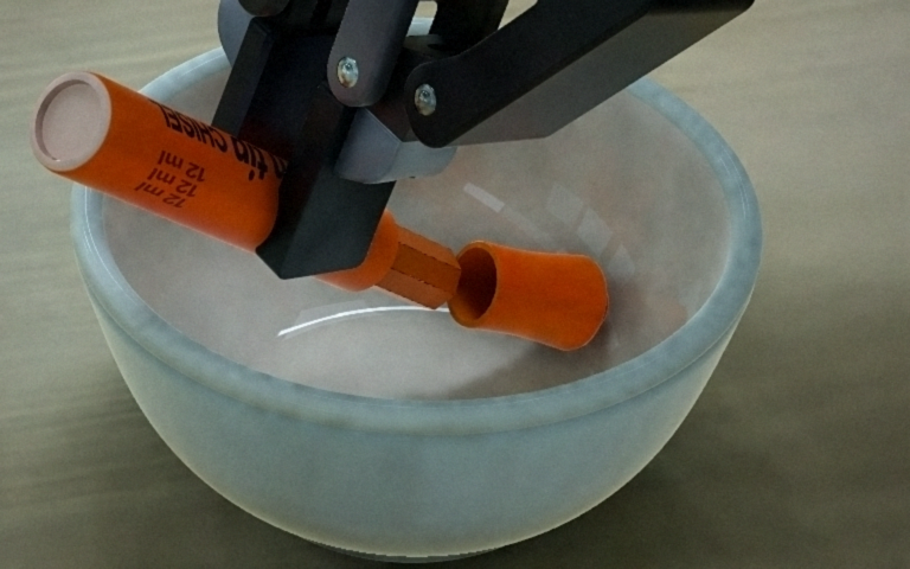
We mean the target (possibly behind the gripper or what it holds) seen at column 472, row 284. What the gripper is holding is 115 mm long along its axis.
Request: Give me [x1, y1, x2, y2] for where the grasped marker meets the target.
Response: [320, 180, 560, 420]
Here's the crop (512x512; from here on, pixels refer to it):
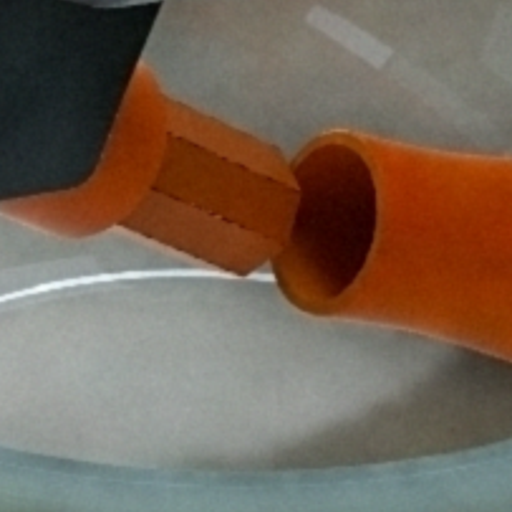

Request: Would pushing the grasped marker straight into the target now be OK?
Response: Not yet. Swing the grasped marker's back end 7° down in the image and 19° away from the camera, pivoting on its leading end. Shift the grasped marker 6.1 mm towards the camera. Then slide it straight in.
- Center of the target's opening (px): (325, 222)
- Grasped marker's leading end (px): (239, 208)
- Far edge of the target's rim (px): (277, 213)
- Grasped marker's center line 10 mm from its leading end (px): (183, 183)
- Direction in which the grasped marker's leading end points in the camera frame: [0.51, 0.22, 0.83]
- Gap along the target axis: 5.6 mm
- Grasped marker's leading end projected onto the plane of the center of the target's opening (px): (286, 217)
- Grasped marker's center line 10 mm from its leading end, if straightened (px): (155, 192)
